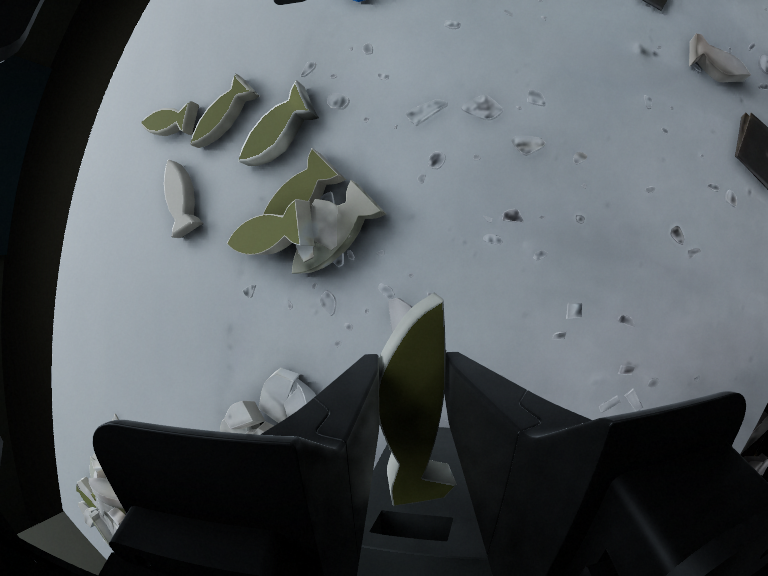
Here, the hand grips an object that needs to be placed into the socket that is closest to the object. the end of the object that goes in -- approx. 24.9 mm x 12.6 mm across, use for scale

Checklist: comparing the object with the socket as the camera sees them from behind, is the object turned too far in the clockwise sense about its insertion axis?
No
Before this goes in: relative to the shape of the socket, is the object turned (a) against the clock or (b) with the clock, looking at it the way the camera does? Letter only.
a
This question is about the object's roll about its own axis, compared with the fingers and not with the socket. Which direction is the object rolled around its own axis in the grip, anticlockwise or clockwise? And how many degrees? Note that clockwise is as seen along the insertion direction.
Anticlockwise, 8°
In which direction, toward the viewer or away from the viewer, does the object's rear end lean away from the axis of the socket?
Toward
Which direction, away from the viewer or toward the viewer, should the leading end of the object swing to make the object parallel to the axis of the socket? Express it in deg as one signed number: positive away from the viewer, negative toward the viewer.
-2
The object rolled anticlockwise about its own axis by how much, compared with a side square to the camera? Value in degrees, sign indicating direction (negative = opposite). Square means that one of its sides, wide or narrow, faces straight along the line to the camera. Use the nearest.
14
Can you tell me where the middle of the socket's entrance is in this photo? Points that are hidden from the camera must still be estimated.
[412, 525]
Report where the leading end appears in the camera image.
[415, 492]
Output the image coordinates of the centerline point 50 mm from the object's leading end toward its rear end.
[418, 341]
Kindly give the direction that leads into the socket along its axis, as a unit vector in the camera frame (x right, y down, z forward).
[0.00, 1.00, 0.05]
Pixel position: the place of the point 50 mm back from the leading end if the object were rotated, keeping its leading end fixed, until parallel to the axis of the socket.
[420, 340]
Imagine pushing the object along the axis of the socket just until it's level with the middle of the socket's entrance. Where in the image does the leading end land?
[414, 526]
